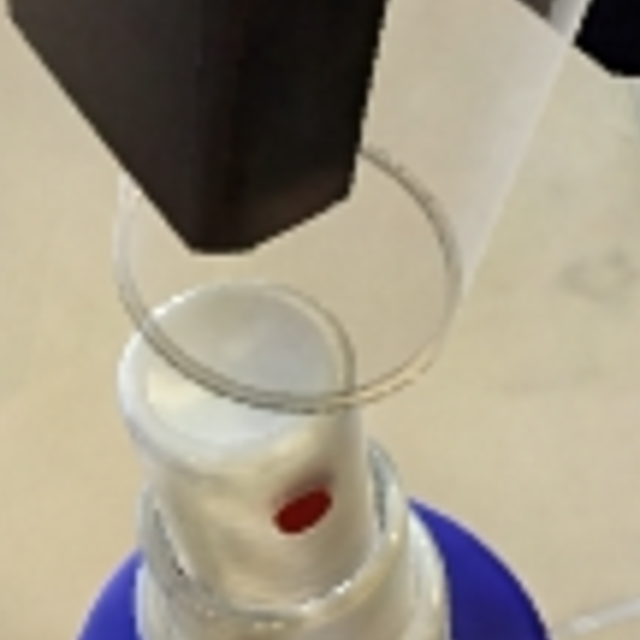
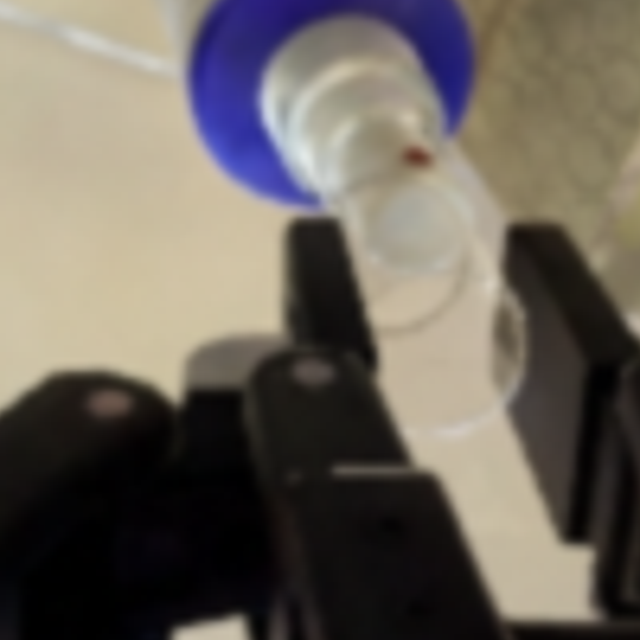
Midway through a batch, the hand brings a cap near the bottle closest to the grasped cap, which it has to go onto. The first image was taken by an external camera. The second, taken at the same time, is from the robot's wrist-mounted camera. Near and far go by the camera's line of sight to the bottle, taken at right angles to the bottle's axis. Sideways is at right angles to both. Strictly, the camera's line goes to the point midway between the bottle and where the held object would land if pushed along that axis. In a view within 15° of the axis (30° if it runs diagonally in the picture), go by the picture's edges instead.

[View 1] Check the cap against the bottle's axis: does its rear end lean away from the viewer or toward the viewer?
Toward

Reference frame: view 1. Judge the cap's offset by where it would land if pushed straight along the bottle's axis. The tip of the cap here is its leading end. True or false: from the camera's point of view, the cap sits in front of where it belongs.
False

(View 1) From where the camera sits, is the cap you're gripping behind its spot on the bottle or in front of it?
Behind

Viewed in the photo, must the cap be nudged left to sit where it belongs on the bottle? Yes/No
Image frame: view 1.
Yes

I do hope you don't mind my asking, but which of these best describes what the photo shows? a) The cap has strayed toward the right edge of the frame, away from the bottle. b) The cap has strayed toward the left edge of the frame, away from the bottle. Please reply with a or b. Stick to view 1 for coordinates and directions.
a

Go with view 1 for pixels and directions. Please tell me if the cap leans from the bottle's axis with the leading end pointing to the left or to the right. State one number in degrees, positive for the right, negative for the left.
-12.1

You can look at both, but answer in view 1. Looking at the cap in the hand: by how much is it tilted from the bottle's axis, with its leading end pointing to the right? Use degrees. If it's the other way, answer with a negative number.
-12.1
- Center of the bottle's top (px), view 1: (234, 364)
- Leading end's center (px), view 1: (289, 258)
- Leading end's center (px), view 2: (387, 256)
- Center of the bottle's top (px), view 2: (420, 228)
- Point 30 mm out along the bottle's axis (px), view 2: (488, 346)
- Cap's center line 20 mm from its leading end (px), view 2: (412, 303)
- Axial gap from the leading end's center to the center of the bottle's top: 5.0 mm
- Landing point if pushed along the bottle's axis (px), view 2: (378, 238)
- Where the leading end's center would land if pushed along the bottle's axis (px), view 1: (295, 308)
